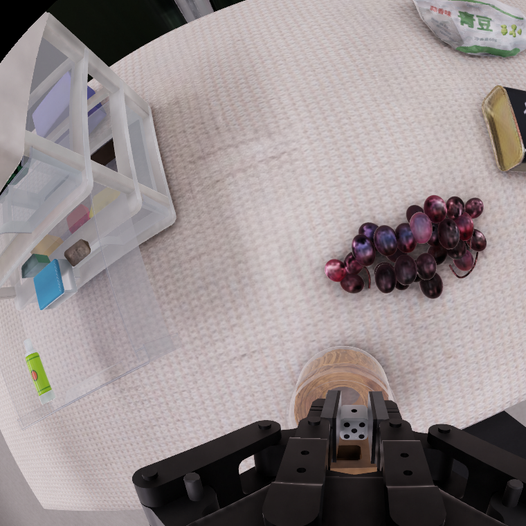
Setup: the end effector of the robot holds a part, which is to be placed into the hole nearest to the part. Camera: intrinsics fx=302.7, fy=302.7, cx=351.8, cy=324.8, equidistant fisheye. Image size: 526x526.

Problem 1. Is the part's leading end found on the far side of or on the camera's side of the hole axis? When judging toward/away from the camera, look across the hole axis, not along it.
Far side
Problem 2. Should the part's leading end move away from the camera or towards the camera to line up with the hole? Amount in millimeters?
Towards, 4 mm
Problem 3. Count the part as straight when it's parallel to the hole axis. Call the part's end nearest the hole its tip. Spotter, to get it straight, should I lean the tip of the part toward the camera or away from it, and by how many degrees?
Toward the camera, 10°
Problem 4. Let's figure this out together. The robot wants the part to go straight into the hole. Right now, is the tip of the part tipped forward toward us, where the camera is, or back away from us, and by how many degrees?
Back away from us, 10 degrees.
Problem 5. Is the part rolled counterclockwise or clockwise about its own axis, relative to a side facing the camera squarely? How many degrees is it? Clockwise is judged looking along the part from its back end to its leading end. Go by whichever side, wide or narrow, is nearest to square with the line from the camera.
Counterclockwise, 2°
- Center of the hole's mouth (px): [346, 452]
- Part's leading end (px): [353, 433]
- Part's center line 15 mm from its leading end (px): [354, 411]
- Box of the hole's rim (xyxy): [332, 445, 362, 460]
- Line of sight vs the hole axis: 58°
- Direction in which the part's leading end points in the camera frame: [-0.02, 0.95, 0.31]
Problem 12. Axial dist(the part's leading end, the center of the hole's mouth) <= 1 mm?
No
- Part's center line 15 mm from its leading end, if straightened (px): [354, 408]
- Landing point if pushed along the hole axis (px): [353, 448]
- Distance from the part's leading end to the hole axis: 6 mm
